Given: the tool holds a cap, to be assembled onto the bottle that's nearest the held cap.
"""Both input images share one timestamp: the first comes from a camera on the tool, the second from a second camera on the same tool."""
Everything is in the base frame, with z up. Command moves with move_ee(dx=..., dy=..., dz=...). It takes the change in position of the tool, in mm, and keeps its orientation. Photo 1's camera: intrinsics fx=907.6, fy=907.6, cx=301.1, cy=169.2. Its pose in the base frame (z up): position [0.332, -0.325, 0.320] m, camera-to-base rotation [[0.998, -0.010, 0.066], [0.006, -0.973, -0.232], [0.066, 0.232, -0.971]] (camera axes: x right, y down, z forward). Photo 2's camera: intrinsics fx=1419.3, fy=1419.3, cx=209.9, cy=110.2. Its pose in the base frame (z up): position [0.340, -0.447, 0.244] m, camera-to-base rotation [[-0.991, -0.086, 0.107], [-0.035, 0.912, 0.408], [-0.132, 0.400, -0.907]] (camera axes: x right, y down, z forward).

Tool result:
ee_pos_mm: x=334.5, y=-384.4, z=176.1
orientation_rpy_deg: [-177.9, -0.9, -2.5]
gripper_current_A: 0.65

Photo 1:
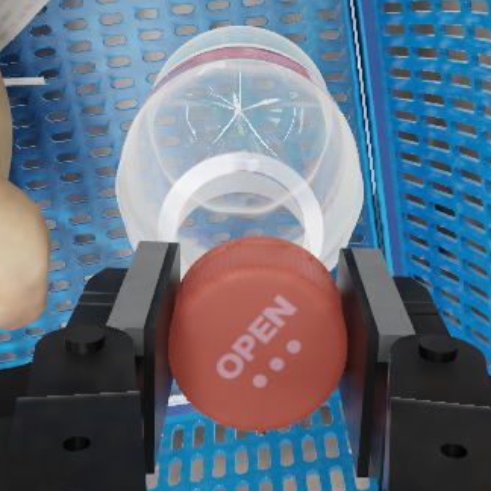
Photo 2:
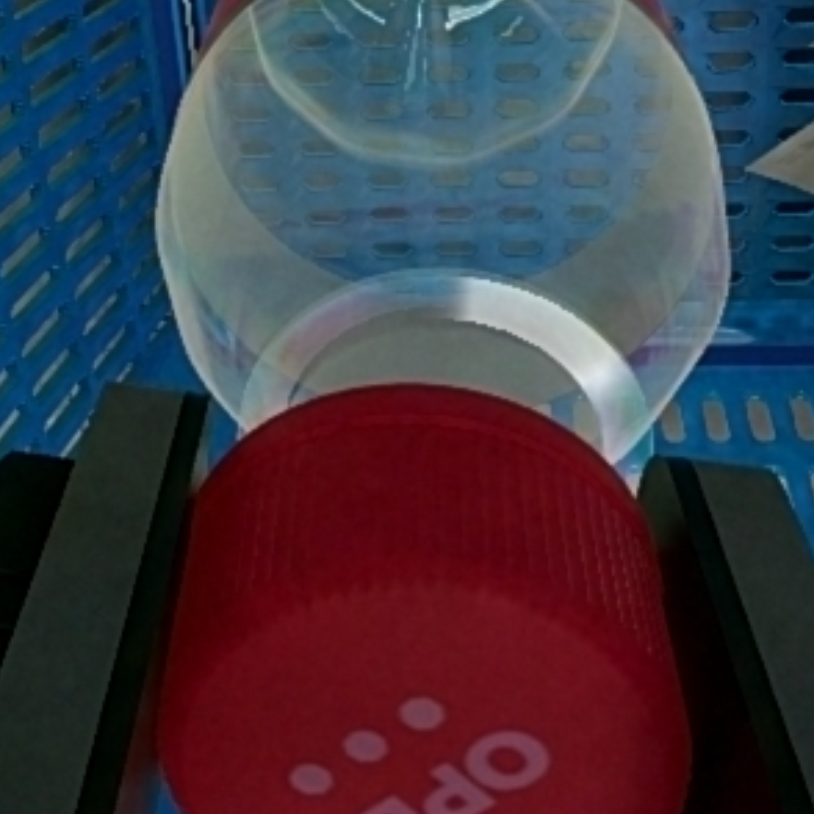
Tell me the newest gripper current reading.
0.65 A
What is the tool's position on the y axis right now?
-384.4
